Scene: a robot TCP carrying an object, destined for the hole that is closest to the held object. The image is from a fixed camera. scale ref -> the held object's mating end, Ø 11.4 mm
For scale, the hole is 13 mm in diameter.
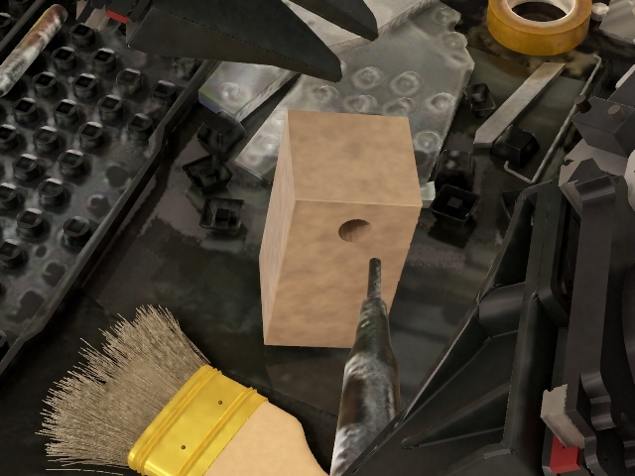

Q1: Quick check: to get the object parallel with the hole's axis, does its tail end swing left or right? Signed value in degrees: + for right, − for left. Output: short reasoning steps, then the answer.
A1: Leading end at x=375, y=262
50 mm back along its center line: x=372, y=362
If it were straight, that would be at x=389, y=374
The difference has a component of 16.2 px left
At about 2.97 px/mm, that's 16.2 / 2.97 = 5.5 mm
Its tail end leans asin(5.5 / 50) = 6° that way, so its leading end points right
So: 6

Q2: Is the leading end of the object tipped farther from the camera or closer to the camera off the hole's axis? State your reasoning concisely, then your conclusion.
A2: Leading end at x=375, y=262
50 mm back along its center line: x=372, y=362
If it were straight, that would be at x=389, y=374
The difference has a component of 11.9 px closer to the camera
At about 1.74 px/mm, that's 11.9 / 1.74 = 6.8 mm
Its tail end leans asin(6.8 / 50) = 8° that way, so its leading end points farther from the camera
So: farther

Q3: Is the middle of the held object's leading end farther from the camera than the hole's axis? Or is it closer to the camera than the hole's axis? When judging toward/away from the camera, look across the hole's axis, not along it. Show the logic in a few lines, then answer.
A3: Leading end at x=375, y=262, hole at x=355, y=230
Gap along the axis ≈ 14.6 mm
Pushed straight in, it lands at x=371, y=232
Its miss has a component of 3.4 px farther from the camera
Scale that way ≈ 1.79 px/mm
Offset = 3.4 / 1.79 = 1.9 mm
So: farther
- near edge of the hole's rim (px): x=354, y=219
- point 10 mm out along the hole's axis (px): x=358, y=251
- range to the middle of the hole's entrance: 51.3 cm
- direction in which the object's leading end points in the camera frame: [0.05, -0.66, 0.75]
